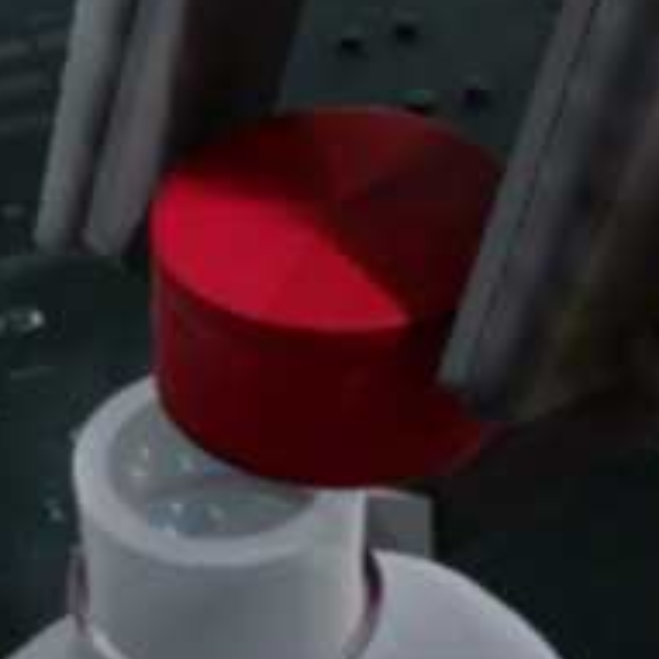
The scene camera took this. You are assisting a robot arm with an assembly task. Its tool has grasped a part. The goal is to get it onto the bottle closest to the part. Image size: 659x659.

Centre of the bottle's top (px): (215, 459)
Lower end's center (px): (328, 364)
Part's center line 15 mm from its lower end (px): (333, 233)
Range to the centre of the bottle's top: 14.8 cm
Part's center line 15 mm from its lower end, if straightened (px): (330, 232)
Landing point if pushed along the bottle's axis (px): (328, 390)
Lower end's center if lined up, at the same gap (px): (213, 432)
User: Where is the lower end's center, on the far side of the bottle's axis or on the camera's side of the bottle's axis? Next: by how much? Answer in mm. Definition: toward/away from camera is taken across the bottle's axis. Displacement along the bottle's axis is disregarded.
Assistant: Far side, 9 mm
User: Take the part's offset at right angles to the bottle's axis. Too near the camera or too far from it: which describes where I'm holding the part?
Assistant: Too far from it.
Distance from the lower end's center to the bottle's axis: 13 mm
